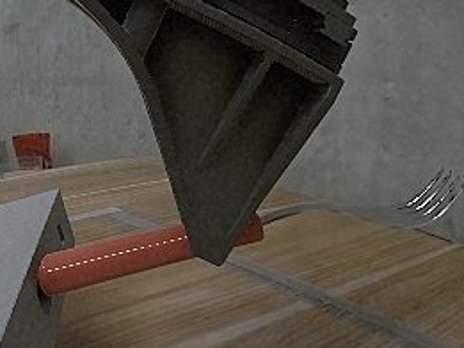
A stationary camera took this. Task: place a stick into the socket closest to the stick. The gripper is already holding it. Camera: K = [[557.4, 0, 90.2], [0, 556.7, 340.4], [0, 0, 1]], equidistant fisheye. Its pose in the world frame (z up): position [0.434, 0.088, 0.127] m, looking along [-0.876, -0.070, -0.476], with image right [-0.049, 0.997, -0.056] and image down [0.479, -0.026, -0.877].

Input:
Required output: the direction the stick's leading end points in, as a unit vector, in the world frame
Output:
[0.00, -0.98, -0.21]
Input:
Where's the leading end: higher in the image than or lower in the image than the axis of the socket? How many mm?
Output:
Higher, 7 mm
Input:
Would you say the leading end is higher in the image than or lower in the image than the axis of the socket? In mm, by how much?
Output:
Higher, 7 mm
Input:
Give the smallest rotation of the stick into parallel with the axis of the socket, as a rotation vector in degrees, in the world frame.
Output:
[0, 0, 0]
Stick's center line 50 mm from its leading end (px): (167, 247)
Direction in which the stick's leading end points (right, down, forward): [-0.96, 0.21, 0.17]
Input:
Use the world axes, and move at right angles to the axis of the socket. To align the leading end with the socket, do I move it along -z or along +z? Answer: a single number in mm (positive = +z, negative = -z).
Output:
-6
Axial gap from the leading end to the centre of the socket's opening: 0 mm
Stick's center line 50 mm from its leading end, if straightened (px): (167, 246)
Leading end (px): (41, 277)
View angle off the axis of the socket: 76.6°
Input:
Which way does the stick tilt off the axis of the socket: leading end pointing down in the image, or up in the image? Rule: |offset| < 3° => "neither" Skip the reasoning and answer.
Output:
neither
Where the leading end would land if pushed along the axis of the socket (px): (40, 277)
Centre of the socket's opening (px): (44, 294)
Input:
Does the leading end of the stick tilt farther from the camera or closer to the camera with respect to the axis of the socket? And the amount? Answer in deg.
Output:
Farther, 0.2°
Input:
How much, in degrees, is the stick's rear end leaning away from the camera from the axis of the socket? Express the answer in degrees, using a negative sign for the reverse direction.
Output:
-0.2
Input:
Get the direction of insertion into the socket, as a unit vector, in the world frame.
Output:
[0.00, -0.98, -0.22]
